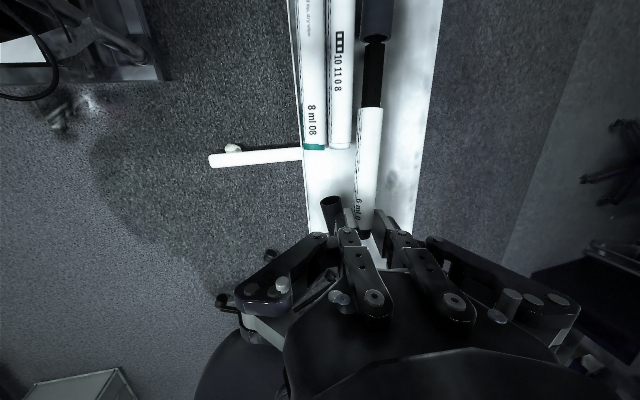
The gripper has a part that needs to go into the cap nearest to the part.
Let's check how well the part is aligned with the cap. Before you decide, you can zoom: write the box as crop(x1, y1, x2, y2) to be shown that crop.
crop(330, 20, 440, 130)
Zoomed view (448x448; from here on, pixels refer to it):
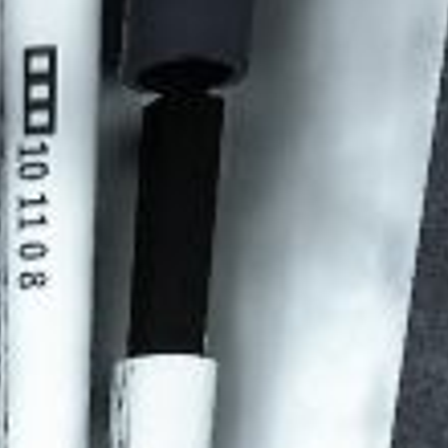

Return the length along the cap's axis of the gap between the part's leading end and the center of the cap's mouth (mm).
4.2 mm

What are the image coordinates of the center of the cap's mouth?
(184, 73)

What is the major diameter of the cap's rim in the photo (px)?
100 px

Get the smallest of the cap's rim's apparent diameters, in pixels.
34 px

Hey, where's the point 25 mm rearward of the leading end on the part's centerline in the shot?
(170, 279)

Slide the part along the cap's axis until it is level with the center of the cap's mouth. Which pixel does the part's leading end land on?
(186, 79)

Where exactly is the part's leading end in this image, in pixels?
(183, 110)

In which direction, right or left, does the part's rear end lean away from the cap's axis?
right

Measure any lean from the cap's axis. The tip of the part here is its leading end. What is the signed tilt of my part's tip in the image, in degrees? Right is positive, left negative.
-2°

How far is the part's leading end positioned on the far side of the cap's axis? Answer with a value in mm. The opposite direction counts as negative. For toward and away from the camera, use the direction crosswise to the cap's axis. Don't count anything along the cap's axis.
2.5

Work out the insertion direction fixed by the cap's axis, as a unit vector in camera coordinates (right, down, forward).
[0.02, -0.93, -0.38]

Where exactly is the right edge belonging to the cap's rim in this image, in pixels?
(234, 71)

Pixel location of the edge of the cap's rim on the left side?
(134, 76)

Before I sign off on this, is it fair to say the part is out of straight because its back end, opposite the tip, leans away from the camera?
No

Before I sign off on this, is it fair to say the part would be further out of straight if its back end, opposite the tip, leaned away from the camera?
No

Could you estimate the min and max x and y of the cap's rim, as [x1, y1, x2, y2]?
[135, 55, 234, 90]

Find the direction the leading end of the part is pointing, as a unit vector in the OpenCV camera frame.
[0.02, -0.97, -0.24]
